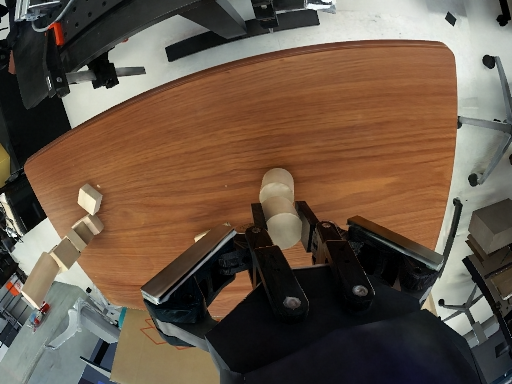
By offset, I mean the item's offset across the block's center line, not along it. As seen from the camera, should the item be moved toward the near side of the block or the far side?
near

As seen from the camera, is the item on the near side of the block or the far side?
far

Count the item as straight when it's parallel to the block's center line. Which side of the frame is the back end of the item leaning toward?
Right

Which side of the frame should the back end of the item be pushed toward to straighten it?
Left

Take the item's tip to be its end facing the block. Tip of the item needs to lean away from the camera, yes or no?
No

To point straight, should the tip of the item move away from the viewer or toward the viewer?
toward
